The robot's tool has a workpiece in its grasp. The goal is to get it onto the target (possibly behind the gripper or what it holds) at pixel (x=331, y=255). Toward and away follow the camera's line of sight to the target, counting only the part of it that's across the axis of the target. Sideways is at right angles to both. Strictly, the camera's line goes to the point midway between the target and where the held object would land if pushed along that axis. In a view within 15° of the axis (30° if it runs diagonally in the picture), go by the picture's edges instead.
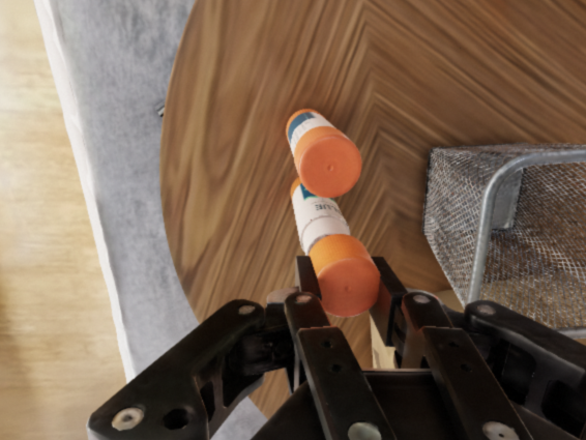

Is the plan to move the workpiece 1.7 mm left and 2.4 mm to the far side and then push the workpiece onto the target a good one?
Not yet. Swing the workpiece's back end 3 degrees to the far side, pivoting on its leading end. Then make that move, and guide it straight on.
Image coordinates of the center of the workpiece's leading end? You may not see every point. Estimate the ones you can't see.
[337, 262]
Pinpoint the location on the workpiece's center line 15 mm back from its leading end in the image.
[343, 277]
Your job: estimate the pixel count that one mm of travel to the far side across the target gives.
1.8
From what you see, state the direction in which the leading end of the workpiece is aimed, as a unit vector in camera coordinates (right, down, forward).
[-0.03, -0.37, 0.93]
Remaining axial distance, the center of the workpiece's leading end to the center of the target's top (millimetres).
12.6 mm
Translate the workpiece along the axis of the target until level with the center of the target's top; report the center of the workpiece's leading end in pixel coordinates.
[332, 250]
